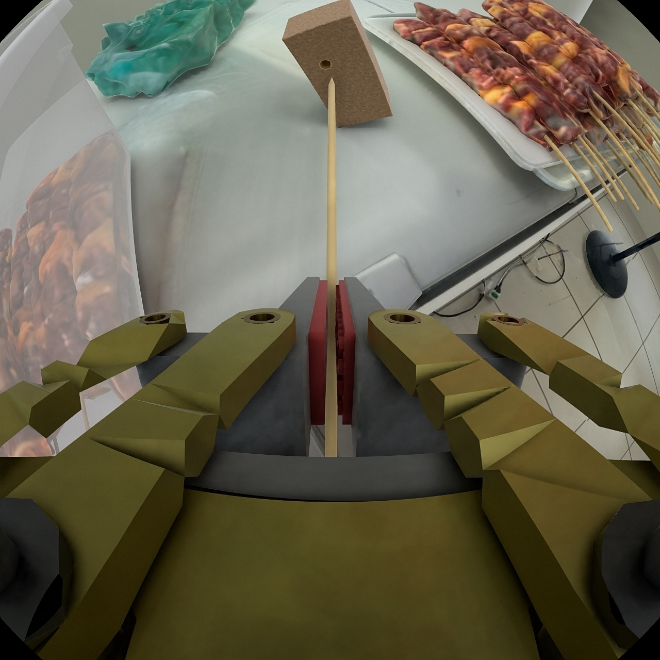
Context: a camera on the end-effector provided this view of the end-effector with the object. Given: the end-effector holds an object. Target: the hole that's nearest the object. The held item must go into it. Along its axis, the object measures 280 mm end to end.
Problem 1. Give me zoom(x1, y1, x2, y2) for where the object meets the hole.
zoom(290, 20, 390, 120)
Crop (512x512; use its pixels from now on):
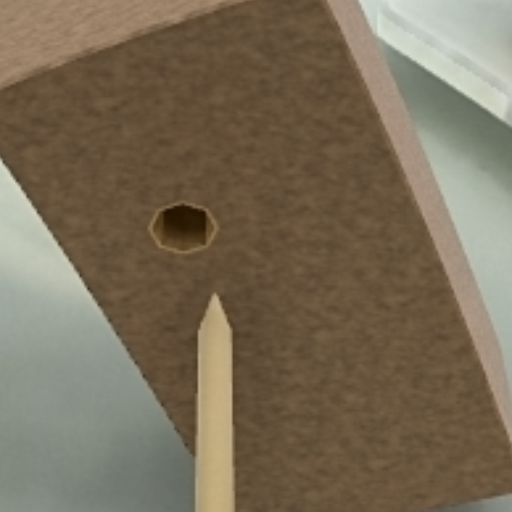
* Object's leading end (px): (214, 295)
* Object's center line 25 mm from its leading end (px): (214, 373)
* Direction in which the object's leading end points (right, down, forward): [0.00, -0.97, 0.26]
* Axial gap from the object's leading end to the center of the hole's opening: 5.7 mm
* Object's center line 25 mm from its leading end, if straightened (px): (213, 387)
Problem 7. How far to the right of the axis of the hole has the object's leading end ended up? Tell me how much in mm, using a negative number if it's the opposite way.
4.7
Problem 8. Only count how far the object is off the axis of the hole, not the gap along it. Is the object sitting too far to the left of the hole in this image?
No
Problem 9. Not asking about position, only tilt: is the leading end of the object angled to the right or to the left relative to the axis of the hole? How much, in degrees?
0 deg
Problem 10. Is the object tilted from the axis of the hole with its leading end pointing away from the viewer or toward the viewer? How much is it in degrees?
6 deg away
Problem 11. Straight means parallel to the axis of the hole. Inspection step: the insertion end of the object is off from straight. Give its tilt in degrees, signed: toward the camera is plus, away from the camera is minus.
-6°
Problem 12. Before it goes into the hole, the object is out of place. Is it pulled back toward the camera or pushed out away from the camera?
Pushed out
